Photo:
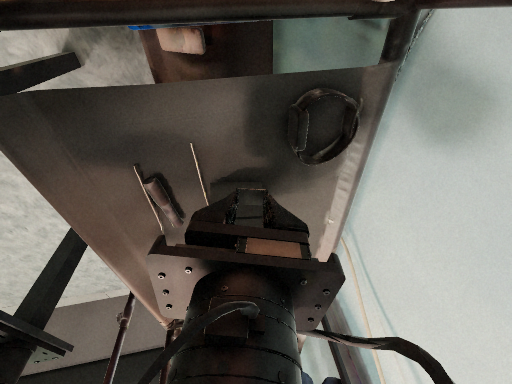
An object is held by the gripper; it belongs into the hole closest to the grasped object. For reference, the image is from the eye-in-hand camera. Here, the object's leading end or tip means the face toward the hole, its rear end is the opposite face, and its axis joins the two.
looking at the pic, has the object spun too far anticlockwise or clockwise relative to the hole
clockwise
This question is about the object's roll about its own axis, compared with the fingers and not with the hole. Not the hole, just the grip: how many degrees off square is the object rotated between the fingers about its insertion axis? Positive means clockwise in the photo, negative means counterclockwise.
-7°
